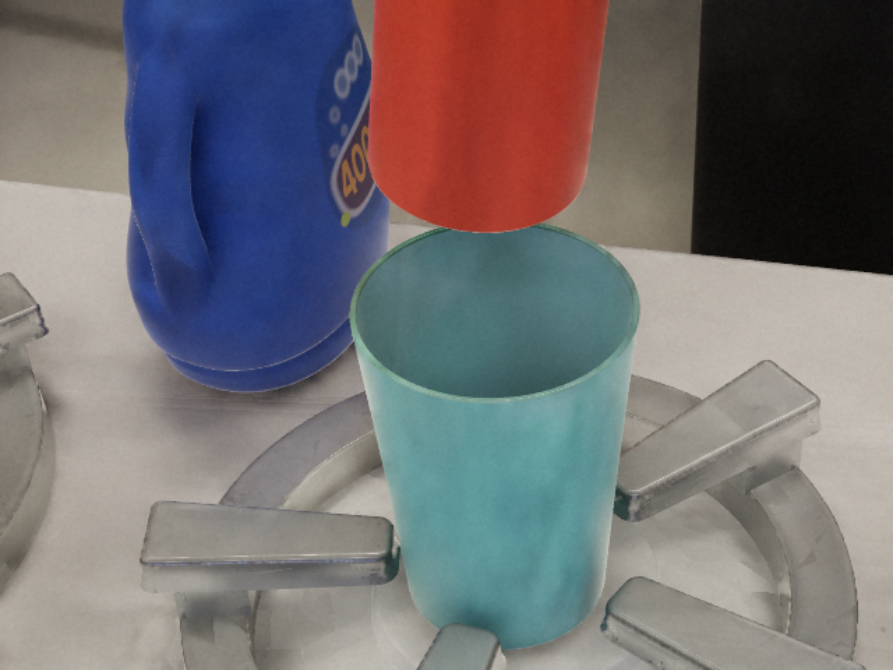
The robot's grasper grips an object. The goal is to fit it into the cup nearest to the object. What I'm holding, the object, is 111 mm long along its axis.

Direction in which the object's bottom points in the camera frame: [-0.06, 0.73, 0.68]
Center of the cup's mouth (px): (494, 305)
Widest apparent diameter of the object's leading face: 219 px
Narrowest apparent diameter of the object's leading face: 134 px
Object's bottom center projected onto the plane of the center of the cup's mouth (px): (482, 307)

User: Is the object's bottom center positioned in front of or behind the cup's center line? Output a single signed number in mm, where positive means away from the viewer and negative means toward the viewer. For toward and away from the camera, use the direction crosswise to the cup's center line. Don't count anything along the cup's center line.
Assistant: -0.4
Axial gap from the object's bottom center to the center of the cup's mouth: 29.0 mm

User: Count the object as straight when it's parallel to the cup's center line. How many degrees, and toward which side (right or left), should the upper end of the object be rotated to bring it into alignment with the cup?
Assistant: 6° to the left

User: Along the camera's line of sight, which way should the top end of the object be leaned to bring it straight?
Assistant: Away from the camera

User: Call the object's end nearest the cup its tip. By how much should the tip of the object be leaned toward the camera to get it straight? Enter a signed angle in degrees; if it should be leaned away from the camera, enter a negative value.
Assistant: 3°
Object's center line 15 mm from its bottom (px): (483, 89)
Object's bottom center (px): (476, 166)

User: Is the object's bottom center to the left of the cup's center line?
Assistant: Yes

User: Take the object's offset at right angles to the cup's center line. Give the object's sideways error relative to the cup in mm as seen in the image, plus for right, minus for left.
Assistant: -1.9 mm
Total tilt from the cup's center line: 7°
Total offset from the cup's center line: 2.0 mm
